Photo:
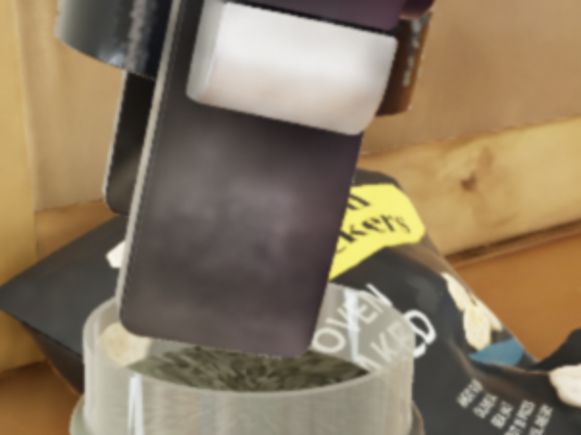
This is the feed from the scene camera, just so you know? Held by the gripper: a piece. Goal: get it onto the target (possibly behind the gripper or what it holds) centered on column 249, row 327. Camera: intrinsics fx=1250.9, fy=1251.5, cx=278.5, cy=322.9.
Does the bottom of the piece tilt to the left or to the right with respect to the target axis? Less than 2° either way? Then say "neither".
left
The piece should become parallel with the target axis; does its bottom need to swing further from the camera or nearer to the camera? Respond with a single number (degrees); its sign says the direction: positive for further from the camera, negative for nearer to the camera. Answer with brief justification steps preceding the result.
If it were straight, the piece would be seen about 80° from end-on
It's seen about 82° from end-on
Its rear end leans 82 - 80 = 2° further from the camera, so its bottom points nearer to the camera
Answer: 2
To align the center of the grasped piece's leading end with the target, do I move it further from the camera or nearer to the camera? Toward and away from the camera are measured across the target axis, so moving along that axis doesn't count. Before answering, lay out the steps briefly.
Bottom at (234, 67), target at (249, 327)
Gap along the axis ≈ 28.9 mm
Pushed straight on, it lands at (231, 287)
Its miss has a component of 39.2 px further from the camera
Scale that way ≈ 2.78 px/mm
Offset = 39.2 / 2.78 = 14.1 mm
Answer: nearer
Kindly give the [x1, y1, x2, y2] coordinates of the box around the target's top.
[84, 273, 413, 396]
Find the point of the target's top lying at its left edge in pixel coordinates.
(82, 324)
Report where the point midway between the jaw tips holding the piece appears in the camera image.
(189, 280)
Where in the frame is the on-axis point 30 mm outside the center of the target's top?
(254, 79)
